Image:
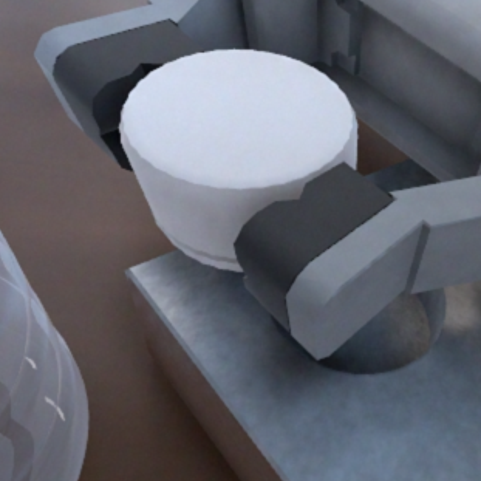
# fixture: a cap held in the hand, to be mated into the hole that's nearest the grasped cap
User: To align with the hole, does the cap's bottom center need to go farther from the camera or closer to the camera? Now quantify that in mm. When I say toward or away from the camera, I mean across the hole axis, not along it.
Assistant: closer, 10.3 mm

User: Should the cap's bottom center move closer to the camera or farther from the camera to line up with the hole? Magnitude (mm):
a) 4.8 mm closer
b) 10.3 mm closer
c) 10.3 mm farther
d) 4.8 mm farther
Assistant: b

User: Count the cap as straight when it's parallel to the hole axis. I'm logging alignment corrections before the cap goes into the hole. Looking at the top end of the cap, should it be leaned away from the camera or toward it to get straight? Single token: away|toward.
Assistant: away

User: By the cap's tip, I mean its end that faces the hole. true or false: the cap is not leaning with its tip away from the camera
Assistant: false

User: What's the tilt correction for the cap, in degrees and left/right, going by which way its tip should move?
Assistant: 6° left

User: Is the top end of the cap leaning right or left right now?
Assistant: Left
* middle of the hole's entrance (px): [362, 290]
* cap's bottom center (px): [261, 195]
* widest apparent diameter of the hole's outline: 182 px
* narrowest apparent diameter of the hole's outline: 147 px
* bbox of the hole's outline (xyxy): [265, 225, 446, 374]
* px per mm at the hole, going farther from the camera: 4.5
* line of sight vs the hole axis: 37 deg
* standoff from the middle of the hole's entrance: 9.3 mm
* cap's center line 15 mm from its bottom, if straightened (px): [264, 121]
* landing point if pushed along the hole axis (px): [259, 231]
